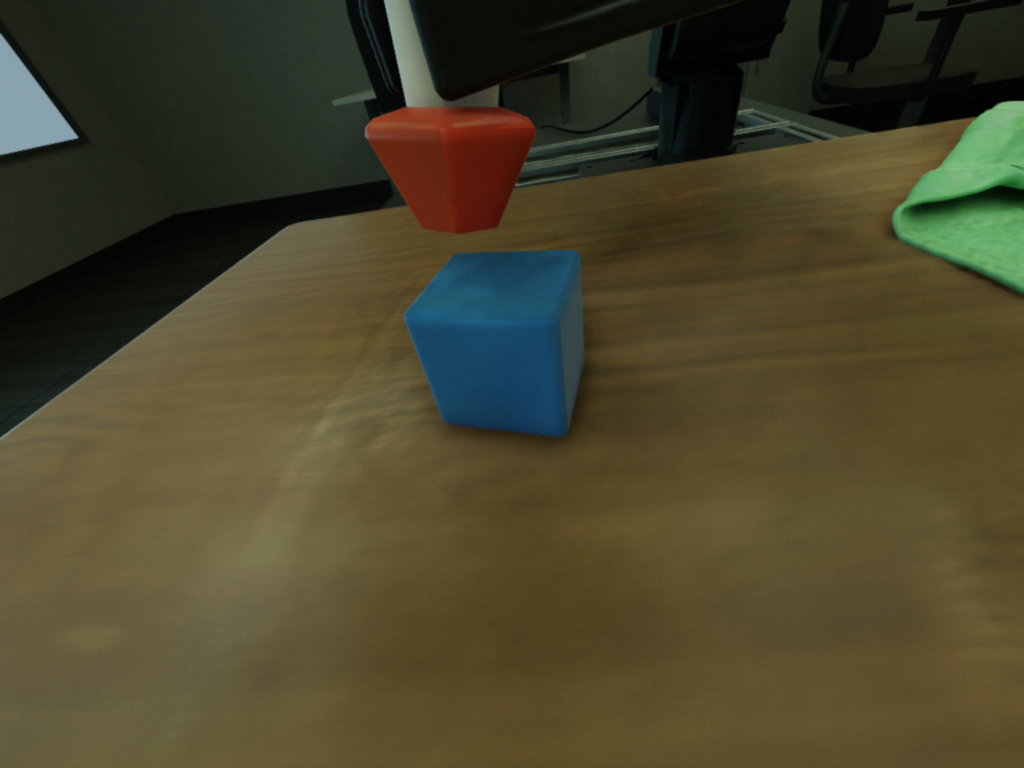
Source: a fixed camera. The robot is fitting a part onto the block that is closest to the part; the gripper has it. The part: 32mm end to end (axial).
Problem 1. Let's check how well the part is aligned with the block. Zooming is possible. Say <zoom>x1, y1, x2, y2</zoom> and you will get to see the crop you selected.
<zoom>280, 50, 650, 420</zoom>
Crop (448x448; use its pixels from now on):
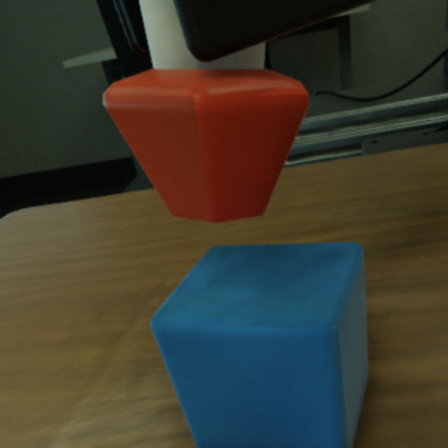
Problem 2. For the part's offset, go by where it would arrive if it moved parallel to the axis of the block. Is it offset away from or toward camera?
Away
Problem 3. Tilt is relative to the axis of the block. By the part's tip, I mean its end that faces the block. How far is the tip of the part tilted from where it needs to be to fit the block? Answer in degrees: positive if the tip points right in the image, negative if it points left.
-9.3°
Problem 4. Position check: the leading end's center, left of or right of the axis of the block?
left
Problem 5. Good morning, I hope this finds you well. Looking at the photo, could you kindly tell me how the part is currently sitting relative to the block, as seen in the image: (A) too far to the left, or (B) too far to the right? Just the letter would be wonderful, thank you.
A
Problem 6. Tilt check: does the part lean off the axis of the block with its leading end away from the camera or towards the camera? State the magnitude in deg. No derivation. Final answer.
4.3 degrees towards
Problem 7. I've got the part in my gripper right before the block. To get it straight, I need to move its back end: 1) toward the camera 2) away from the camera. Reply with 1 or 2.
1
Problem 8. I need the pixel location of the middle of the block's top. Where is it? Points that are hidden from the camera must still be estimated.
(260, 276)
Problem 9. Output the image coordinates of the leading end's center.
(219, 210)
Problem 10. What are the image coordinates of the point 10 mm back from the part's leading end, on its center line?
(214, 136)
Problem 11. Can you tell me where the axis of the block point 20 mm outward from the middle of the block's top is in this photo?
(234, 143)
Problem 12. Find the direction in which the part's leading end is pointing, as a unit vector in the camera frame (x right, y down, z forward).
[0.00, 0.82, 0.58]
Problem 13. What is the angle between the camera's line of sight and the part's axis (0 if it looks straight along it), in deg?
76.9
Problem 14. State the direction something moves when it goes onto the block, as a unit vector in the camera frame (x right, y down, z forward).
[0.15, 0.75, 0.65]
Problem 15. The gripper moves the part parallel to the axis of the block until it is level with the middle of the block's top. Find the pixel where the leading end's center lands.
(234, 277)
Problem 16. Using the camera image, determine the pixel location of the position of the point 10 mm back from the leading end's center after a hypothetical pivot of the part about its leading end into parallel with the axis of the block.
(202, 138)
